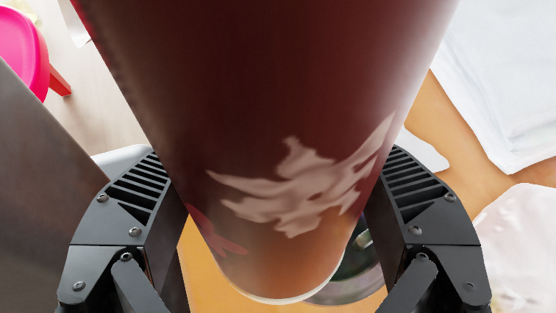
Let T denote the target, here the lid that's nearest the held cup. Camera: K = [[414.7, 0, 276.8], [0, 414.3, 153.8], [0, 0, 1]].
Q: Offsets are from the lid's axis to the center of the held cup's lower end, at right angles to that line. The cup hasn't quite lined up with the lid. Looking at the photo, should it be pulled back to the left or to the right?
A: It should be pulled back to the right.
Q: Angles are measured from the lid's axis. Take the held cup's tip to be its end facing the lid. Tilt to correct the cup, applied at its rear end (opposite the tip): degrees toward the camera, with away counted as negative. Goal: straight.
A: 8°
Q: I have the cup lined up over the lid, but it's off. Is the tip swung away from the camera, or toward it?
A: Toward the camera.
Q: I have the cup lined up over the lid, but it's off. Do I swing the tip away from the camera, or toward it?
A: Away from the camera.
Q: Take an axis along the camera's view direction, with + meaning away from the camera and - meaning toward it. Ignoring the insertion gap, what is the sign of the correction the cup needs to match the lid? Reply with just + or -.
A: +
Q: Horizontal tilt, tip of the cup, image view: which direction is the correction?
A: Left
